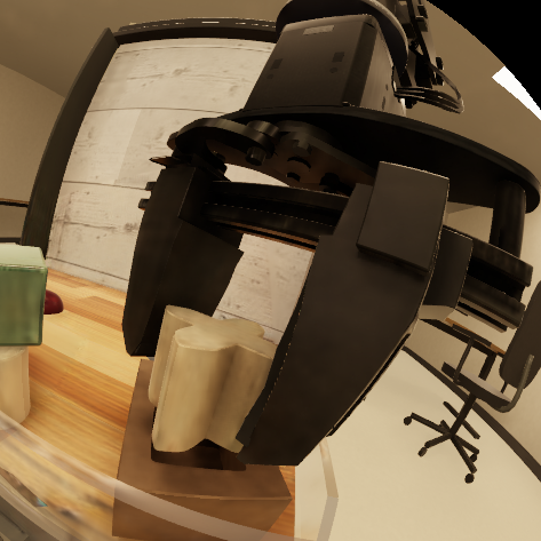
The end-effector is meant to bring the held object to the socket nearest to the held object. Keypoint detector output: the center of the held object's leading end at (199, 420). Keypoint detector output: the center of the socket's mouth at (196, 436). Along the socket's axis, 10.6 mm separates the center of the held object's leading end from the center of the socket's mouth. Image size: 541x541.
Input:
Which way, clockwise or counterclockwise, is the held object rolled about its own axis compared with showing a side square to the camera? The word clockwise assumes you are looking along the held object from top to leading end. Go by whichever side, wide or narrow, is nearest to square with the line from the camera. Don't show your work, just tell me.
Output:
counterclockwise
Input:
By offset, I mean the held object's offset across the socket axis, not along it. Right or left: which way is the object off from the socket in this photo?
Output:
It's off to the left.
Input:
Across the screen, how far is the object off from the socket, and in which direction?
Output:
0.7 mm to the left
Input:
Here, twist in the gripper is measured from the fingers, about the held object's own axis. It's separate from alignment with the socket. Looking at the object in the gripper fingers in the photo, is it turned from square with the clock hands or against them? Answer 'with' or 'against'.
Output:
with
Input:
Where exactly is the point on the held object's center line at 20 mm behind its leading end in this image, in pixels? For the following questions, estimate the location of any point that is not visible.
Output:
(221, 349)
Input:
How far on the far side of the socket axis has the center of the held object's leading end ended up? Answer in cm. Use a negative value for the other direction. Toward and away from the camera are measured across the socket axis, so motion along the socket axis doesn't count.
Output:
-0.64
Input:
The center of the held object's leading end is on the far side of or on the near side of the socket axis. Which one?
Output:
near side
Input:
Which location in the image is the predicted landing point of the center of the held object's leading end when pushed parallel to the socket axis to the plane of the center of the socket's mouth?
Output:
(189, 449)
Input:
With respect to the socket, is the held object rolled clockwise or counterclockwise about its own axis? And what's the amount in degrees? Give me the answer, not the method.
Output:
counterclockwise, 7°
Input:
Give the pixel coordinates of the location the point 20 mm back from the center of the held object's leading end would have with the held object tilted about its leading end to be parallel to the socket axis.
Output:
(222, 348)
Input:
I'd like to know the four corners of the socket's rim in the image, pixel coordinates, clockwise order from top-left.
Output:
(154, 404), (230, 417), (247, 471), (150, 461)
